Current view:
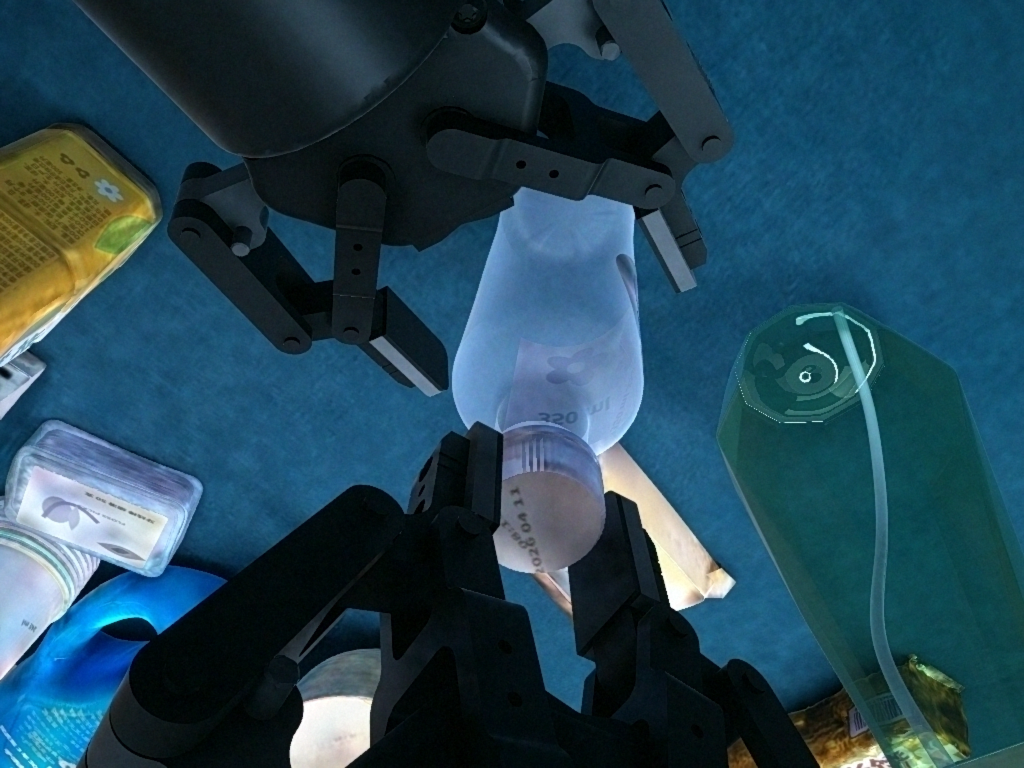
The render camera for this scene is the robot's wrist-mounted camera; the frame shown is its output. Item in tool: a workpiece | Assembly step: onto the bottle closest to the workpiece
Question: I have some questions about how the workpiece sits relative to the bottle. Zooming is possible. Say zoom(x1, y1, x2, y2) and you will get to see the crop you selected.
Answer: zoom(430, 400, 660, 630)
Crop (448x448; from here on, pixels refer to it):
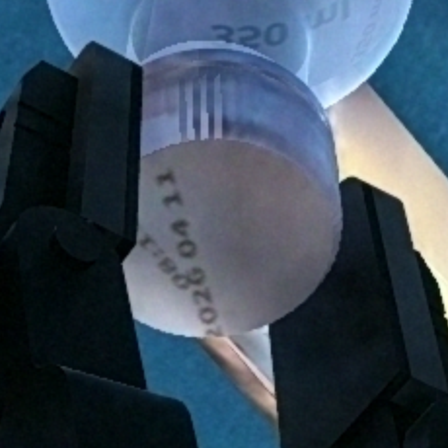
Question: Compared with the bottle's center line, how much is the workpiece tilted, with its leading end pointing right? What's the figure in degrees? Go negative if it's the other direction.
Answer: -5
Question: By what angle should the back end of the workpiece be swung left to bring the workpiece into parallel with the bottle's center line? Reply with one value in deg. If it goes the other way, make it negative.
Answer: 5
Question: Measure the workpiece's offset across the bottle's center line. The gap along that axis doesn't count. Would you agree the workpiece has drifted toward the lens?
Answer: No
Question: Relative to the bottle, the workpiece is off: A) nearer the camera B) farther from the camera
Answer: B
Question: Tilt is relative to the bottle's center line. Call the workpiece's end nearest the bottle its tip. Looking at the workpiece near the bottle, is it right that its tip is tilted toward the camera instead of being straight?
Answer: No
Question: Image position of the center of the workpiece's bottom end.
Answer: [207, 157]
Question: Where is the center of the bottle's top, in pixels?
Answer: [210, 117]
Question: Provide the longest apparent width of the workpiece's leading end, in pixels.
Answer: 254
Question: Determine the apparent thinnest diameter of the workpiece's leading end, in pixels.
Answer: 210
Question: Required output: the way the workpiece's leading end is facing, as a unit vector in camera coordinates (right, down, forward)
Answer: [-0.02, -0.46, 0.89]
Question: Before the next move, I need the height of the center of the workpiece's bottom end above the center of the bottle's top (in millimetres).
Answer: 5.8
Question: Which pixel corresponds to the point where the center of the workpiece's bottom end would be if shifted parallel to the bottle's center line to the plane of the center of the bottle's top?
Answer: [209, 128]
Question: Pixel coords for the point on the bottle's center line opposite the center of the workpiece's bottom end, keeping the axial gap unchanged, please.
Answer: [208, 145]
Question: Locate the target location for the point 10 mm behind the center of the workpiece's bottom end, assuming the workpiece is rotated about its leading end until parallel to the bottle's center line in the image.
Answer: [203, 209]
